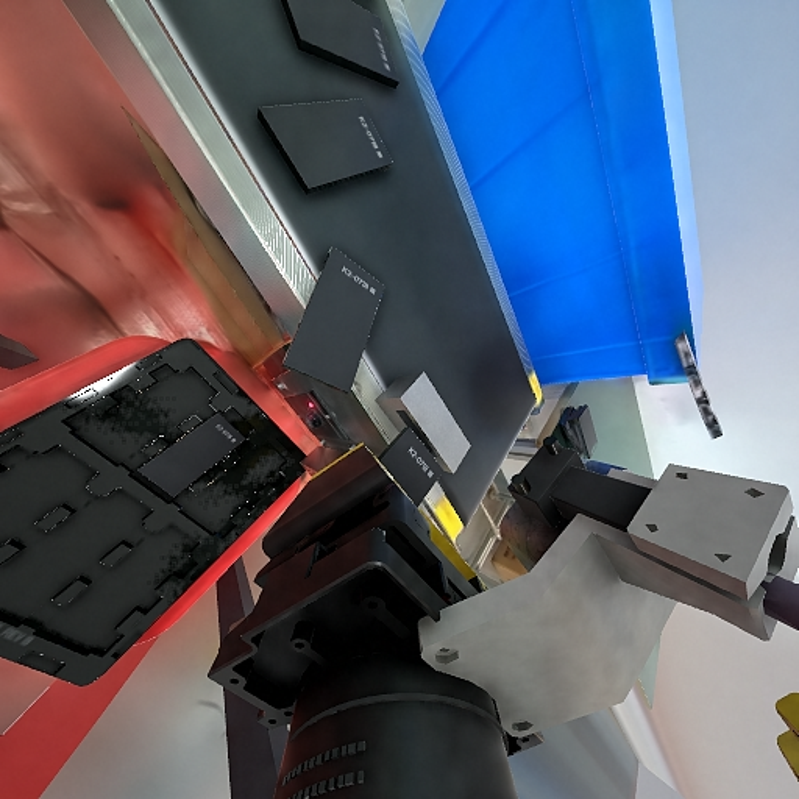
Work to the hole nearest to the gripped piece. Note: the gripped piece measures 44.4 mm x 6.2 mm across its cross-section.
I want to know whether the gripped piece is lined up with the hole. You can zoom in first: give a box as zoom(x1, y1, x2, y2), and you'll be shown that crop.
zoom(390, 350, 550, 510)
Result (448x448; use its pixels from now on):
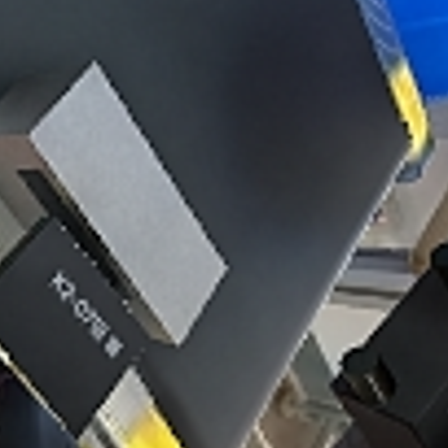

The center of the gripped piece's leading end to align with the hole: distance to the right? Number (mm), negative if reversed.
-10.5

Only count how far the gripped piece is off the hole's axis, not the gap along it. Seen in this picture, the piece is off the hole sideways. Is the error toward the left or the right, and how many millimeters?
Toward the right, 10.5 mm

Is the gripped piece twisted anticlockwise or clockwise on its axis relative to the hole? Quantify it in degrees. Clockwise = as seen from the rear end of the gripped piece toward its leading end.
anticlockwise, 6°

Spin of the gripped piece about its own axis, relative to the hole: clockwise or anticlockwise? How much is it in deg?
anticlockwise, 6°

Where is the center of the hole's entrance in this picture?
(77, 237)

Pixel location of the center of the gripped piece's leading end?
(98, 276)

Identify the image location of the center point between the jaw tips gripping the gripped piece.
(4, 393)

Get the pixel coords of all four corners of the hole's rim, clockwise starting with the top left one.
(14, 169), (40, 168), (136, 301), (108, 297)

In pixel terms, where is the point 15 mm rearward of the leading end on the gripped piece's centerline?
(63, 320)

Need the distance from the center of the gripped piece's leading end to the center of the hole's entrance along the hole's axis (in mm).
5.5 mm

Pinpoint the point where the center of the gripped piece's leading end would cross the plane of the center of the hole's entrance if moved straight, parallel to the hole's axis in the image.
(109, 261)
